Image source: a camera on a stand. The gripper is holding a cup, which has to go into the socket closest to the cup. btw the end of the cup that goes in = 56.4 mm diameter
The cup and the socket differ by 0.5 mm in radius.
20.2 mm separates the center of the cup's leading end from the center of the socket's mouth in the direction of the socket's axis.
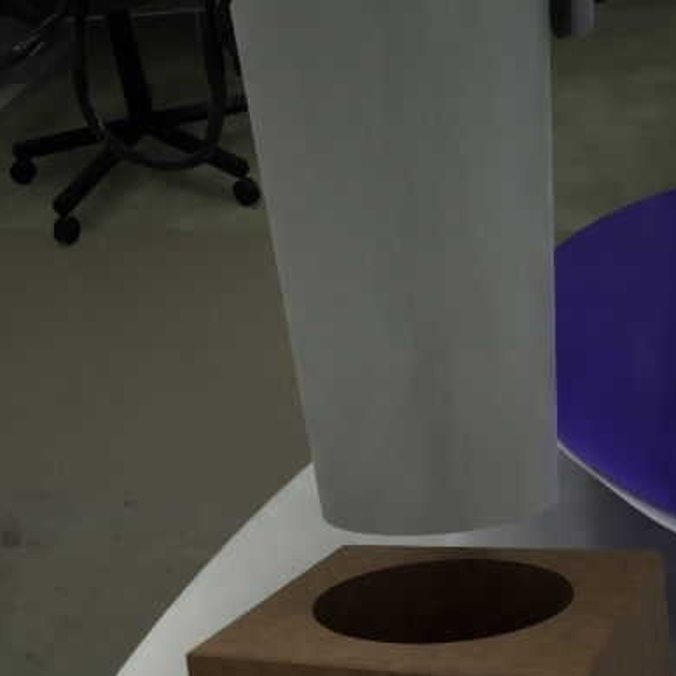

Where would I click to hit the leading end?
(437, 504)

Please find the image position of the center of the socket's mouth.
(440, 597)

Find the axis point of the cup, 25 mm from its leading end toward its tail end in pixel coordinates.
(426, 394)

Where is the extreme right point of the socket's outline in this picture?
(573, 586)

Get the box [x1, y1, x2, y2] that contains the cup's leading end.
[322, 477, 558, 535]

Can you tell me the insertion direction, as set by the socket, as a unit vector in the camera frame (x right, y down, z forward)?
[0.13, 0.98, 0.14]

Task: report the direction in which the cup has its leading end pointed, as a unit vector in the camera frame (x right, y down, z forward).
[0.12, 0.98, 0.14]

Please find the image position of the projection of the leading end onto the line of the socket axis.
(430, 509)

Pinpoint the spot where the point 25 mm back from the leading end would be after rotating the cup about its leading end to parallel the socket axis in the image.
(426, 394)

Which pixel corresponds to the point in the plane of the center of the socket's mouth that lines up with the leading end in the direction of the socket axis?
(447, 590)

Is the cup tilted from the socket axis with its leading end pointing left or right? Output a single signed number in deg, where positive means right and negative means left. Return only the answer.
0

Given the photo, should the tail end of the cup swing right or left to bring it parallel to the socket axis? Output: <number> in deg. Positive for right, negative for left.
0

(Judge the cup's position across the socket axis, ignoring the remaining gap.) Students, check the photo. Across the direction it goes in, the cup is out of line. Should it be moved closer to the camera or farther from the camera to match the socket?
Closer

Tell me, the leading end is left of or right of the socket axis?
Right

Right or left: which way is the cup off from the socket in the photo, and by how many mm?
Right, 1.7 mm
